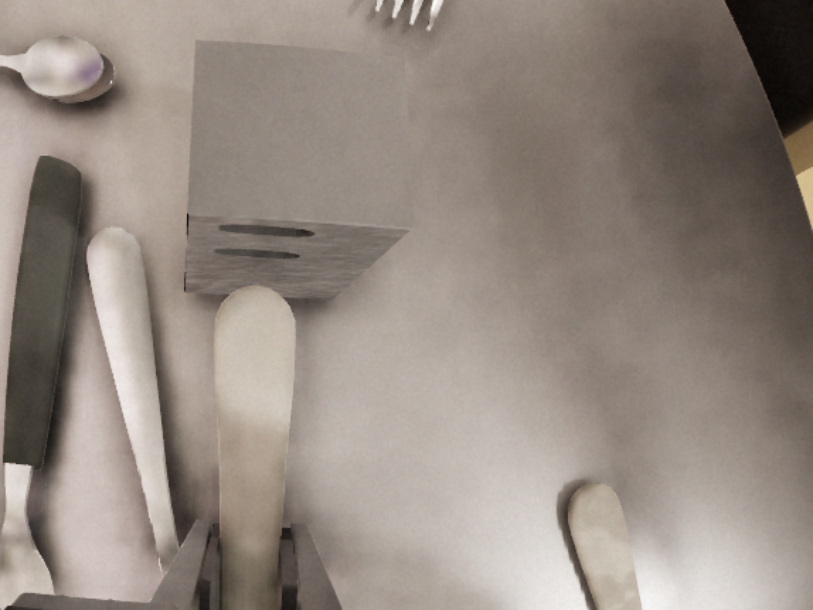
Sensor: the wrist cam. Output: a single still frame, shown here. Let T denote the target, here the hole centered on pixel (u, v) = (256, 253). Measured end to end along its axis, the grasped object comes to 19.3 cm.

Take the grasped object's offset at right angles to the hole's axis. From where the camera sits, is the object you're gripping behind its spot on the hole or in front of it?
Behind

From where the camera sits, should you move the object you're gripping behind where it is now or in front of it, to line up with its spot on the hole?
In front

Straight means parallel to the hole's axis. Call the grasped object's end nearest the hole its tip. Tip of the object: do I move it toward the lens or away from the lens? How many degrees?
Away from the lens, 3°

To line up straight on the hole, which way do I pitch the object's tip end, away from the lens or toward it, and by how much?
Away from the lens, 3°

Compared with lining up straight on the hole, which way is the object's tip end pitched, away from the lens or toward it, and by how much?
Toward the lens, 3°
